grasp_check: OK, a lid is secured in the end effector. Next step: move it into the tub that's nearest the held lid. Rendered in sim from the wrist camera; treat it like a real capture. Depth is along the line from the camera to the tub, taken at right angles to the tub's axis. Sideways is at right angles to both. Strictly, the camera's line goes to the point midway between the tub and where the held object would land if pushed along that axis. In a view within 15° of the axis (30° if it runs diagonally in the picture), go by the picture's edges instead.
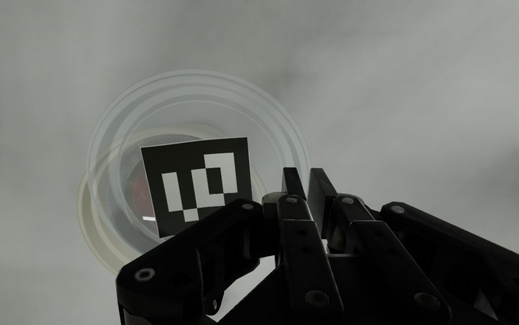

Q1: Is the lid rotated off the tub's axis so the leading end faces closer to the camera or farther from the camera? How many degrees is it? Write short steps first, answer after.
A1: Leading end at (203, 179)
10 mm back along its center line: (200, 187)
If it were straight, that would be at (200, 186)
The difference has a component of 0.4 px farther from the camera
At about 1.71 px/mm, that's 0.4 / 1.71 = 0.2 mm
Its back end leans asin(0.2 / 10) = 1° that way, so its leading end points closer to the camera
So: 1° closer
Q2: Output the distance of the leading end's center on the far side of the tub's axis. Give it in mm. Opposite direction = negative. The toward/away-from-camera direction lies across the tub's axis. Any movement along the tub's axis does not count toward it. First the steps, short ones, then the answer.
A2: Leading end at (203, 179), tub at (175, 221)
Gap along the axis ≈ 2.6 mm
Pushed straight in, it lands at (203, 177)
Its miss has a component of 50.3 px closer to the camera
Scale that way ≈ 1.53 px/mm
Offset = 50.3 / 1.53 = 32.9 mm
So: -32.9
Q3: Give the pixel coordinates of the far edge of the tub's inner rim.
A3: (149, 289)
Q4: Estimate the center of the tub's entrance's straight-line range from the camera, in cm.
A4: 19.6 cm
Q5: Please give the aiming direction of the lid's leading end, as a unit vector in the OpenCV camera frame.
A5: [-0.04, -0.36, 0.93]
